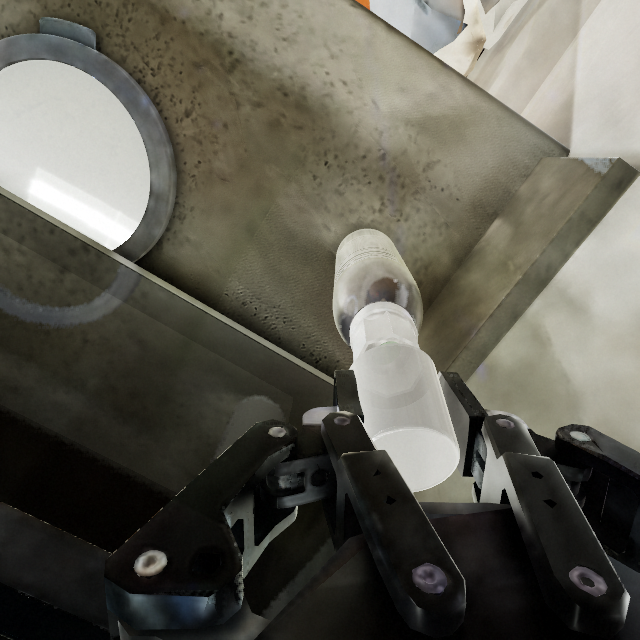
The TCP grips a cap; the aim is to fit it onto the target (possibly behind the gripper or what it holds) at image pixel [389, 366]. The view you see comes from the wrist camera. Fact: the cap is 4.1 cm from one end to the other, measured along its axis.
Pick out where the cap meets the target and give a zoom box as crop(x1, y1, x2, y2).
crop(280, 300, 490, 510)
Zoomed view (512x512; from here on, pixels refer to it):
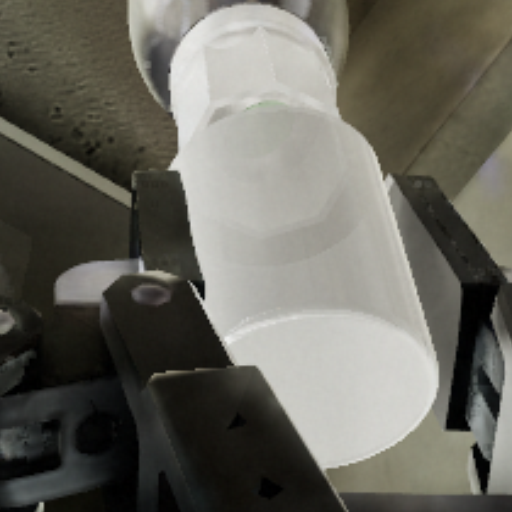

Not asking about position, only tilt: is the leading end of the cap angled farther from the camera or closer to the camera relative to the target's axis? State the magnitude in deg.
closer, 13.3°

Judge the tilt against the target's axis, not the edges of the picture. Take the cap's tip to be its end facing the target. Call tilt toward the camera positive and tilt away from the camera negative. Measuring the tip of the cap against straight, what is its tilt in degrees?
+13.3°

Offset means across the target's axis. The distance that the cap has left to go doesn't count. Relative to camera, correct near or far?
Near

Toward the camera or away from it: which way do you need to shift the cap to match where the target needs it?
Toward
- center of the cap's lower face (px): (271, 192)
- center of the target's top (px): (267, 162)
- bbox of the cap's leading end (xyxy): [164, 105, 380, 270]
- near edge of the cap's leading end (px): (252, 108)
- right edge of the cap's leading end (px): (380, 171)
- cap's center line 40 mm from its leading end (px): (313, 391)
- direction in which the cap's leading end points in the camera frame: [0.00, -0.55, 0.83]
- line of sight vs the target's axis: 27.1°
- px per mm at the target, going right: 5.9
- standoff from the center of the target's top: 8 mm
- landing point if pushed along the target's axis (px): (266, 171)
